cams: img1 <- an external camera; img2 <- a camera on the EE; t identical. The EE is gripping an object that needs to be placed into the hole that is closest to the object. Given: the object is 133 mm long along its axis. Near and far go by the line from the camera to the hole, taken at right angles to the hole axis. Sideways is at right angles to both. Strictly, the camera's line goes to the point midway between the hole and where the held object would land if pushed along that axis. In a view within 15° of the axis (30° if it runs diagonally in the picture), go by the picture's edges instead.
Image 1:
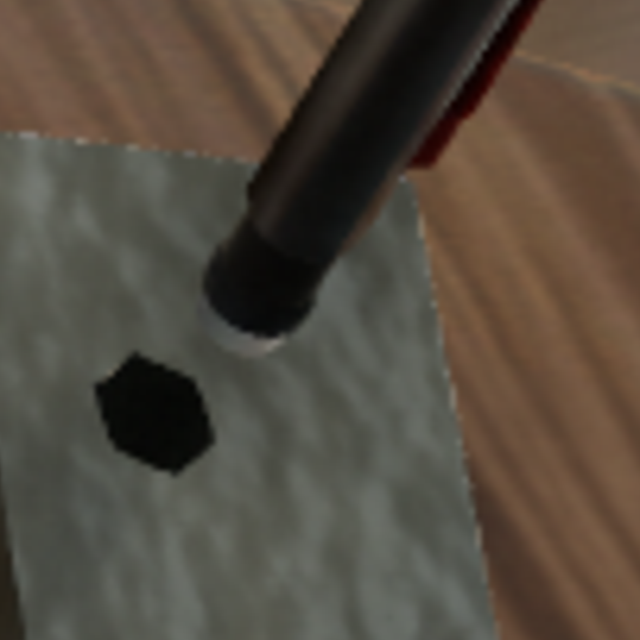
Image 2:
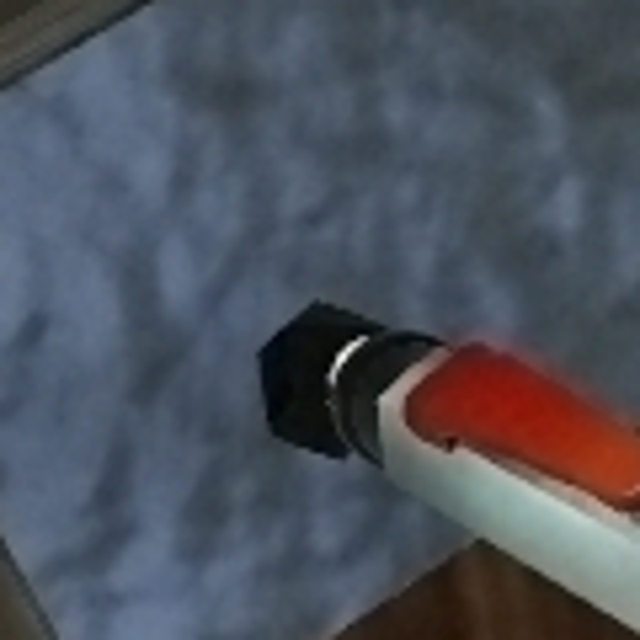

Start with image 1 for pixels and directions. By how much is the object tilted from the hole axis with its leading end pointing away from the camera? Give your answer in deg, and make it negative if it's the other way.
-3

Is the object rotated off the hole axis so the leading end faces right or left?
Right

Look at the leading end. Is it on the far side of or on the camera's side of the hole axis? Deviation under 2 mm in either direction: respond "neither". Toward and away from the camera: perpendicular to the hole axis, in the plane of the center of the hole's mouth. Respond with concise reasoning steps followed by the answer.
Image 1: leading end at [236, 322], hole at [154, 414]
Image 2: leading end at [378, 387], hole at [329, 380]
Let g be the gap along the axis, d the offset away from image 1's camera, and s the offset to the right in image 1
s ≈ -0.5 mm
In image 1 it looks 8.3 mm out along the axis: 0.65 g + 0.76 d = 8.3
In image 2 it looks 2.8 mm out along the axis: 0.39 g - 0.9 d + 0.19 s = 2.8
Solving: g = 11.0 mm, d = 1.5 mm
Final answer: neither

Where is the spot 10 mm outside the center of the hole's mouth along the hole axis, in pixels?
[223, 346]

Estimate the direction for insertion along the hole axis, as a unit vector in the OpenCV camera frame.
[-0.39, 0.41, 0.82]

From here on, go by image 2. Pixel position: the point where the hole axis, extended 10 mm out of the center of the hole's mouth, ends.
[398, 385]

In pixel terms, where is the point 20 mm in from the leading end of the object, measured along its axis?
[498, 453]

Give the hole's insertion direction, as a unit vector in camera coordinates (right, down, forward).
[-0.47, 0.02, 0.88]

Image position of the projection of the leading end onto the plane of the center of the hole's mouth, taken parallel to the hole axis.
[303, 381]

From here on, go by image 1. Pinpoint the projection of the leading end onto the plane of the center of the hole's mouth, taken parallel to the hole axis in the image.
[161, 397]
